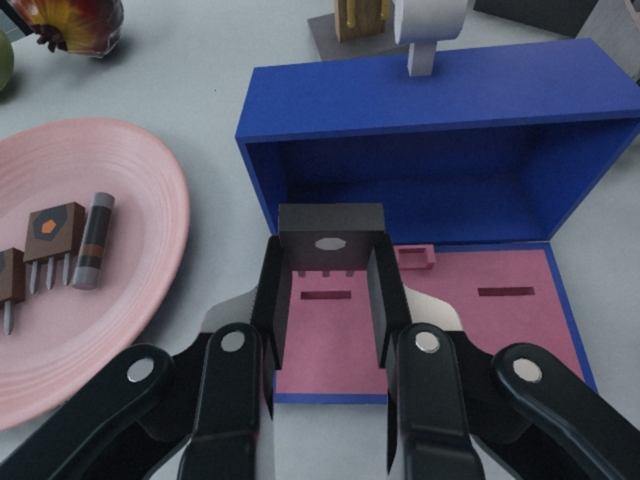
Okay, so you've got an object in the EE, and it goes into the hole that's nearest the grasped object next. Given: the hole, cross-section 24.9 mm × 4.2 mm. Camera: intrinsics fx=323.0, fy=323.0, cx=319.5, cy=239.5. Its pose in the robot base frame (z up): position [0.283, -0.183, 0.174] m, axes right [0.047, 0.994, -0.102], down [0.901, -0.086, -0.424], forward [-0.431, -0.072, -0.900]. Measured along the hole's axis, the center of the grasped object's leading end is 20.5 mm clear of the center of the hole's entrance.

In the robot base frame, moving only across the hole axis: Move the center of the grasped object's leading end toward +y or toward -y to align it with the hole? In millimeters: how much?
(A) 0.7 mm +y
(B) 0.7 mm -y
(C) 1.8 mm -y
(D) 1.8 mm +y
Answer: C
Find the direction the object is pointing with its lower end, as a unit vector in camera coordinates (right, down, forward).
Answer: [-0.02, 0.41, 0.91]
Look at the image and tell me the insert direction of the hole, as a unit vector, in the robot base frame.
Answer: [0.00, 0.00, -1.00]
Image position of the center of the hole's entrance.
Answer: x=325, y=295
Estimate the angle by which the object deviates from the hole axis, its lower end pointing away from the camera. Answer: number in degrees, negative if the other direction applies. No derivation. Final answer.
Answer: 3
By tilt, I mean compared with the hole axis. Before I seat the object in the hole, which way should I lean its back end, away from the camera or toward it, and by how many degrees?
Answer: Away from the camera, by 3 degrees.
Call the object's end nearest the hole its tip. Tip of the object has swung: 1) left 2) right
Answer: 1
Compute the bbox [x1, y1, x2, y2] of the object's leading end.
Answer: [300, 274, 350, 278]
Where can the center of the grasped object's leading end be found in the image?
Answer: x=325, y=276
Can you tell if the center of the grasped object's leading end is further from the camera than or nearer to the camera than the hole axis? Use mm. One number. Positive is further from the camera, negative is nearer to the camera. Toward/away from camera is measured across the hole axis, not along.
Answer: 2.1
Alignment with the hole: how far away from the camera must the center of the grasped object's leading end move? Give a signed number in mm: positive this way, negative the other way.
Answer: -2.1
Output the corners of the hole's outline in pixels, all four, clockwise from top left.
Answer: x=300, y=291, x=350, y=290, x=351, y=298, x=300, y=299
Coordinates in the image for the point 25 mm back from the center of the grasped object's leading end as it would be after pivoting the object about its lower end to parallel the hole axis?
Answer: x=319, y=254
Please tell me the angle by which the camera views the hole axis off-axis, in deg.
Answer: 16 degrees
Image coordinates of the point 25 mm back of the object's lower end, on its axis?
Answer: x=327, y=254
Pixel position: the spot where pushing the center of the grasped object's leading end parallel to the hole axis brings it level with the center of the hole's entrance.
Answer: x=329, y=289
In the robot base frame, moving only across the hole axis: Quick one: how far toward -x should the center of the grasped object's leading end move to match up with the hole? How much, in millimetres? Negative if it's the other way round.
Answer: -2.6
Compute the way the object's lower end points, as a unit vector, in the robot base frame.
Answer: [-0.02, -0.12, -0.99]
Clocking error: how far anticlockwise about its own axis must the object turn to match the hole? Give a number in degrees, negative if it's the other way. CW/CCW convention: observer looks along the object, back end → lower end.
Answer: -1
